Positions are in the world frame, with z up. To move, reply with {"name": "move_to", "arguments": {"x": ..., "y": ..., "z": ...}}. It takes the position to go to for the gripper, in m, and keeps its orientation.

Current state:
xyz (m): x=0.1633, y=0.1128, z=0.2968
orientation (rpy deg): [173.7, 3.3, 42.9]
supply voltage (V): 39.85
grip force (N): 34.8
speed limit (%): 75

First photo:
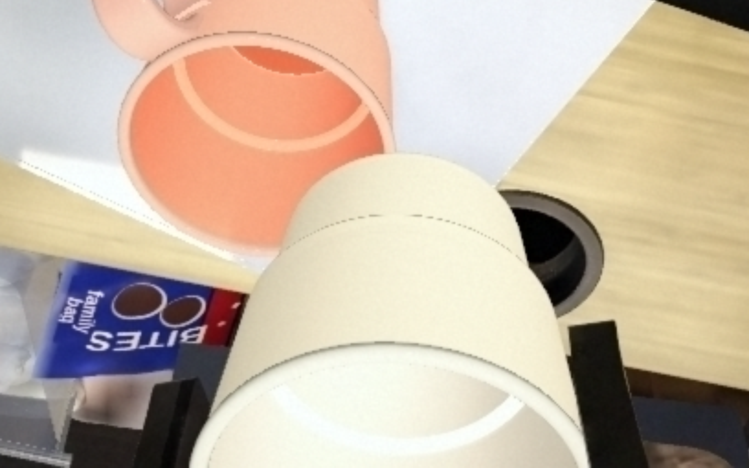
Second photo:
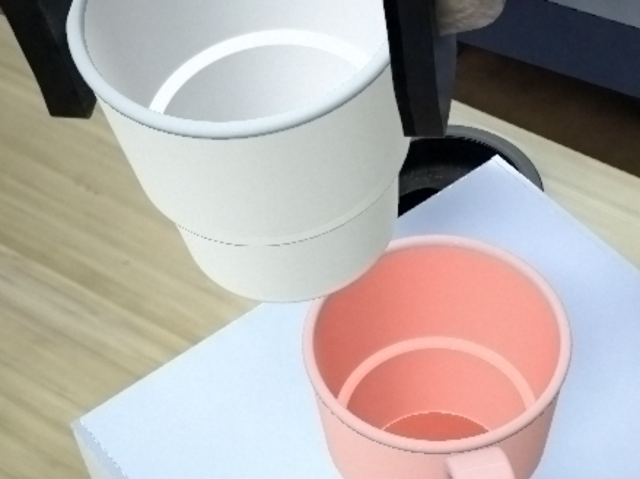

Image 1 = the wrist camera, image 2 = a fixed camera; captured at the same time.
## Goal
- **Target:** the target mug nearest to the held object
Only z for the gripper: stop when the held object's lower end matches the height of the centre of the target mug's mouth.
{"name": "move_to", "arguments": {"x": 0.1633, "y": 0.1128, "z": 0.2691}}
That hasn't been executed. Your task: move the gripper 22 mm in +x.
{"name": "move_to", "arguments": {"x": 0.1853, "y": 0.1128, "z": 0.2968}}
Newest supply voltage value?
39.85 V
